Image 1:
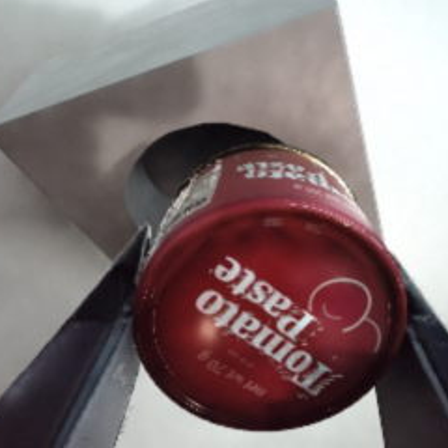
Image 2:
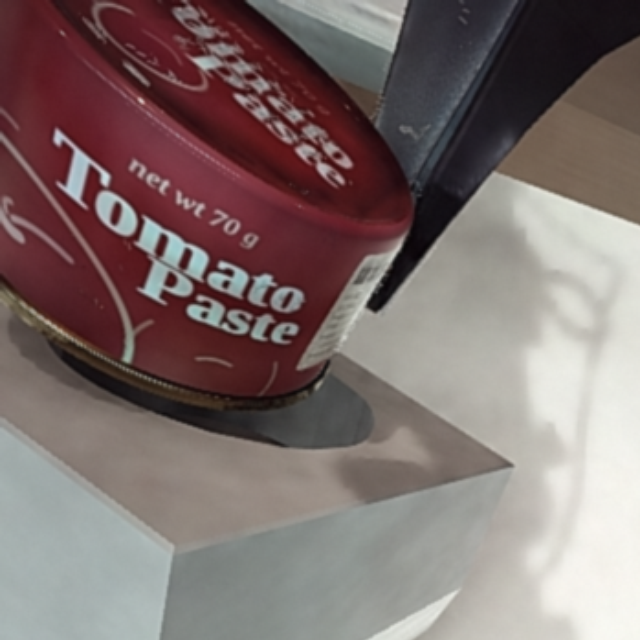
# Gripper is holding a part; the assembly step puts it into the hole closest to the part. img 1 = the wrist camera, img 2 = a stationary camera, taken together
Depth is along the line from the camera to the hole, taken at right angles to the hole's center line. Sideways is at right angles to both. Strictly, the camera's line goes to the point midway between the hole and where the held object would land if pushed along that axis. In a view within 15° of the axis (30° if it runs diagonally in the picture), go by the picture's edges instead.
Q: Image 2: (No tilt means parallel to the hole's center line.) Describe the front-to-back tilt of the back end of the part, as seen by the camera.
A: Leaning toward the camera

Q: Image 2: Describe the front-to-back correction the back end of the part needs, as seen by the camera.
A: Leaning away from the camera

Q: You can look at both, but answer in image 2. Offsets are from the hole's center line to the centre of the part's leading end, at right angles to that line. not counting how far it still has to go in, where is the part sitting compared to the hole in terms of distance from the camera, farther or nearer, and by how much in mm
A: nearer, 3.5 mm

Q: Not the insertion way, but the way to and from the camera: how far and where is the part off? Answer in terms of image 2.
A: 3.5 mm too close to the camera

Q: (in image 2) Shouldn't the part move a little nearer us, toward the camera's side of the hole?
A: No

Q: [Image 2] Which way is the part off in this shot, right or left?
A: It's off to the left.

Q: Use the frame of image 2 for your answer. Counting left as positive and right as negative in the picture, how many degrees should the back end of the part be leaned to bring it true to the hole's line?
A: 10°

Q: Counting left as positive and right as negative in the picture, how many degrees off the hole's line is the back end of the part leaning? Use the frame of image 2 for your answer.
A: -10°
